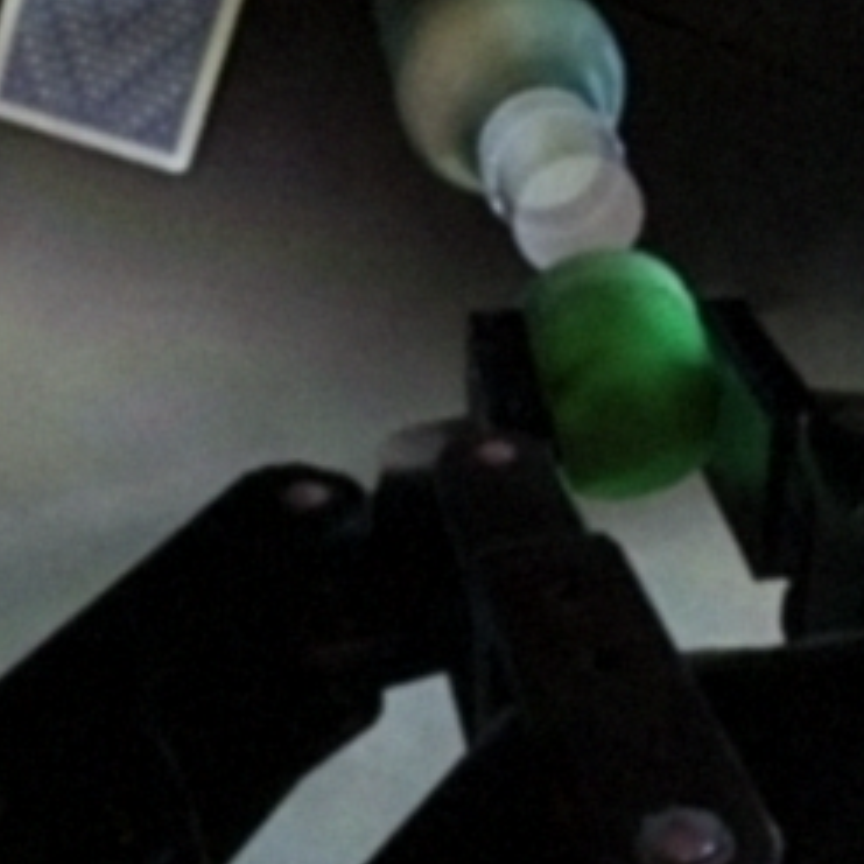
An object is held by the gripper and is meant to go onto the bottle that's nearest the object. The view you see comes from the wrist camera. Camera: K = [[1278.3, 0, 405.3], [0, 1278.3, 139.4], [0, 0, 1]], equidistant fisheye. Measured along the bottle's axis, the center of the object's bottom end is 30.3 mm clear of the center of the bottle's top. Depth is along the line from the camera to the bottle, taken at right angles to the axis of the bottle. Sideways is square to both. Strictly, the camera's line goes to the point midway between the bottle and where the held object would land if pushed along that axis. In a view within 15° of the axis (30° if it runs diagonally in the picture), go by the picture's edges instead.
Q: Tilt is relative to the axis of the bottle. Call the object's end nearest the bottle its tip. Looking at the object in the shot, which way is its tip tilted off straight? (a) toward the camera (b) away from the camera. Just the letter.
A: a
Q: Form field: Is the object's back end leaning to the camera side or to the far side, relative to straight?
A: The back end leans 7° to the far side.
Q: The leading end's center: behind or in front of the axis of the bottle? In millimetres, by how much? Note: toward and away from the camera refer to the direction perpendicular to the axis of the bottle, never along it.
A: behind, 1.2 mm
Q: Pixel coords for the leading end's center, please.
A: (599, 324)
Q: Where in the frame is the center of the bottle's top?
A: (578, 217)
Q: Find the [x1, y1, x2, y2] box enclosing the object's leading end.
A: [508, 246, 688, 396]
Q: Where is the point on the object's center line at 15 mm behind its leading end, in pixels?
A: (618, 393)
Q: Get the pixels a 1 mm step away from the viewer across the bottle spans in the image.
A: 5.7
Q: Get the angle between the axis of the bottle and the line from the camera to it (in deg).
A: 26°
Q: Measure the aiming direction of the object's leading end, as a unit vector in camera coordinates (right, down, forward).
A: [-0.05, -0.46, 0.89]
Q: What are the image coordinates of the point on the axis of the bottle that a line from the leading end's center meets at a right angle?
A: (623, 304)
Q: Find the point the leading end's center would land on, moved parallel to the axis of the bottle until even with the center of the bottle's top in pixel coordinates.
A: (558, 235)
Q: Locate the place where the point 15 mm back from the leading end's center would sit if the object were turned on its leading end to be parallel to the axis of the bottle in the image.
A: (624, 379)
